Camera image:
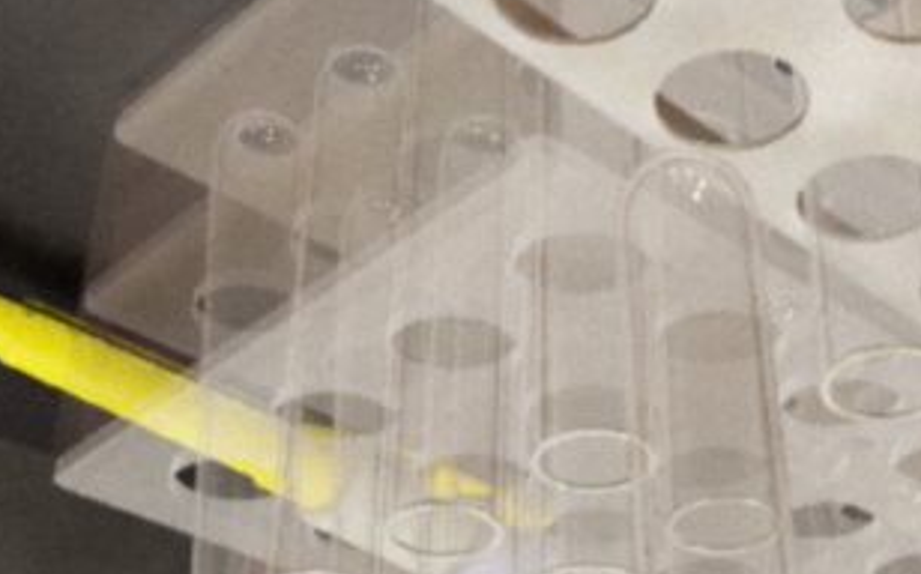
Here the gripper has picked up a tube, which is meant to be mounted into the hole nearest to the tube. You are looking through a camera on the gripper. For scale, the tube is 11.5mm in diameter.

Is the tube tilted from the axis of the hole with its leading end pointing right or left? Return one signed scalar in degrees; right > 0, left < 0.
-2

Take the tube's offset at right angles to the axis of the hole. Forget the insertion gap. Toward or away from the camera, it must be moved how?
Toward the camera
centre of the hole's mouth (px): (732,102)
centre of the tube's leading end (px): (679,163)
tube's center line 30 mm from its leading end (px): (709,484)
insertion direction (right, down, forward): [-0.04, -0.81, 0.58]
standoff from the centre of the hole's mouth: 3.4 mm
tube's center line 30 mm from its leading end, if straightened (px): (693,485)
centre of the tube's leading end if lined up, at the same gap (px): (734,134)
